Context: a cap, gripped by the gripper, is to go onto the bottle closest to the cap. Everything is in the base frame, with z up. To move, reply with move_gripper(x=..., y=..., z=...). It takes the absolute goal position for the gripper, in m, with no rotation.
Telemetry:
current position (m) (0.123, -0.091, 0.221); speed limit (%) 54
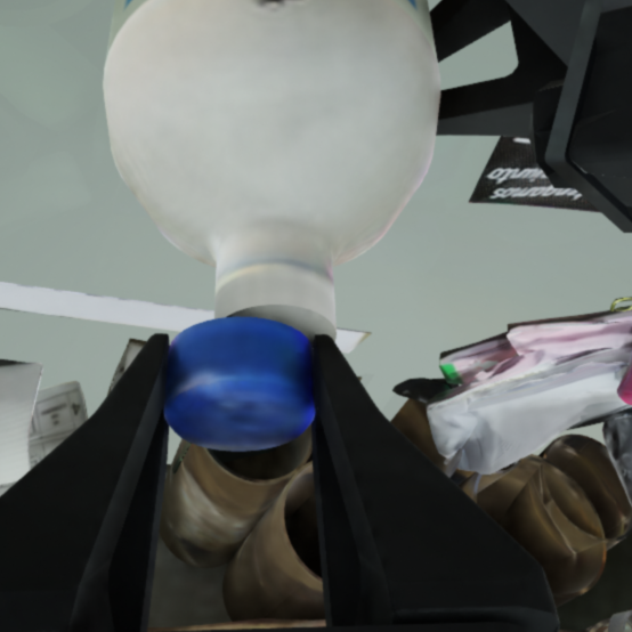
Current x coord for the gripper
0.123
